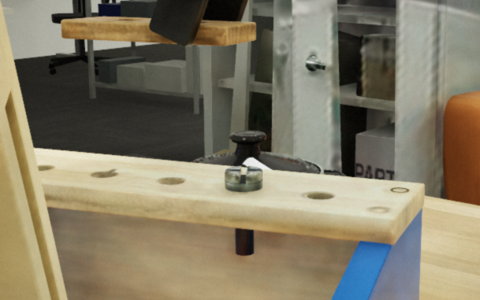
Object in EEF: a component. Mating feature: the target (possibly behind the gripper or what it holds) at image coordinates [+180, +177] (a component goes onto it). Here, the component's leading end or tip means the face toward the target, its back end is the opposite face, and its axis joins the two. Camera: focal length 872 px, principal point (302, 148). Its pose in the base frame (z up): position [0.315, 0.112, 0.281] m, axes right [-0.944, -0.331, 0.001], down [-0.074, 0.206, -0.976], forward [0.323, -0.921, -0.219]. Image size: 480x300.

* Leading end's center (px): (159, 39)
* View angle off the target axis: 76°
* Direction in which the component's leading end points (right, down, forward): [-0.02, 0.98, 0.20]
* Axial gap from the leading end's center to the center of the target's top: 74 mm
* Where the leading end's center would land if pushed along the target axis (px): (164, 181)
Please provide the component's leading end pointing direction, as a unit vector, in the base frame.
[0.01, 0.02, -1.00]
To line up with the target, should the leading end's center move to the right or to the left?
Right
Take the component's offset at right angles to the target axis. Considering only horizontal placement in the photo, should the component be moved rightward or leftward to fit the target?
It should be moved rightward.
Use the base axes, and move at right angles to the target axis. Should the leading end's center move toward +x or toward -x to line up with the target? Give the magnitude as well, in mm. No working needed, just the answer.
-x, 3 mm
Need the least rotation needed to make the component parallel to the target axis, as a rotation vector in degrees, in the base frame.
[-1, 1, 0]
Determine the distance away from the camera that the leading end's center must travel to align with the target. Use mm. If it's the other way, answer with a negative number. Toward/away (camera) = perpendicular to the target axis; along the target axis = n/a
9
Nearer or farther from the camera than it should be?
nearer
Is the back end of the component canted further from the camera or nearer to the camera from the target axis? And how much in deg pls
Further, 1°
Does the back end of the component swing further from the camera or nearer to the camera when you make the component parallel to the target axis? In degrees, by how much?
Nearer, 1°
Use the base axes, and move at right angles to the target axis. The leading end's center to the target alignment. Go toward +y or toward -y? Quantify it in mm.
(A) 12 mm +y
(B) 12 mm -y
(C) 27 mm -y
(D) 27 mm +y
B
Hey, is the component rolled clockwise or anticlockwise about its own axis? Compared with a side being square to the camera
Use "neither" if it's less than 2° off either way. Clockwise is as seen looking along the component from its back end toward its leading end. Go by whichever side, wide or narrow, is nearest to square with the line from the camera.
Clockwise
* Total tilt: 1°
